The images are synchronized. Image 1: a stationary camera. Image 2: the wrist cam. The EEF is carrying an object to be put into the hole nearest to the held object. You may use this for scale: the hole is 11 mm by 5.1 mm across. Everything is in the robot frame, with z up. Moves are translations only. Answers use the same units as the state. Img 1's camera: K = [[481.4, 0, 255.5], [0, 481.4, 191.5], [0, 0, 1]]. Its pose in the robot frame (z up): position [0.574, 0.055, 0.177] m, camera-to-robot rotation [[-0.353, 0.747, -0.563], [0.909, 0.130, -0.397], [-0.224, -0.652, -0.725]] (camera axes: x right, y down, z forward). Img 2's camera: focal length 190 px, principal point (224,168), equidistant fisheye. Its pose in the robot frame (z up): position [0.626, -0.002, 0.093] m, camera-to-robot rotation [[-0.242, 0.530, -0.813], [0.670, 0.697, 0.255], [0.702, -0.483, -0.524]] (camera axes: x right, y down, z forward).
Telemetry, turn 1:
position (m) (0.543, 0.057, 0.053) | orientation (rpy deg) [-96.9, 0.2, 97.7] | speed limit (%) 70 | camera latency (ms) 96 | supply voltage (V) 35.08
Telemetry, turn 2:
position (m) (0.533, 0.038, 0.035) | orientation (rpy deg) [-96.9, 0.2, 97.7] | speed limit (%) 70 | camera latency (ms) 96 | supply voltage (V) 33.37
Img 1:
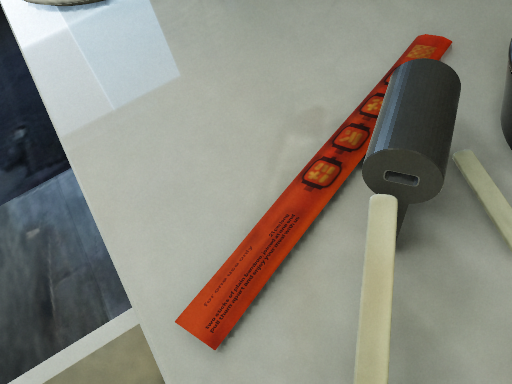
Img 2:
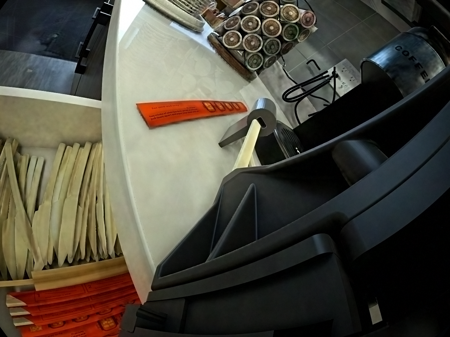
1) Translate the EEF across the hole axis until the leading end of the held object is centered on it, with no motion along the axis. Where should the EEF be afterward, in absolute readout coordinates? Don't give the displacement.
(0.533, 0.042, 0.036)
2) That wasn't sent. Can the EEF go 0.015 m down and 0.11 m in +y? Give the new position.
(0.533, 0.148, 0.020)
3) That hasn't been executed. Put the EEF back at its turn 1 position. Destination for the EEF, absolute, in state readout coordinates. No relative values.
(0.543, 0.057, 0.053)
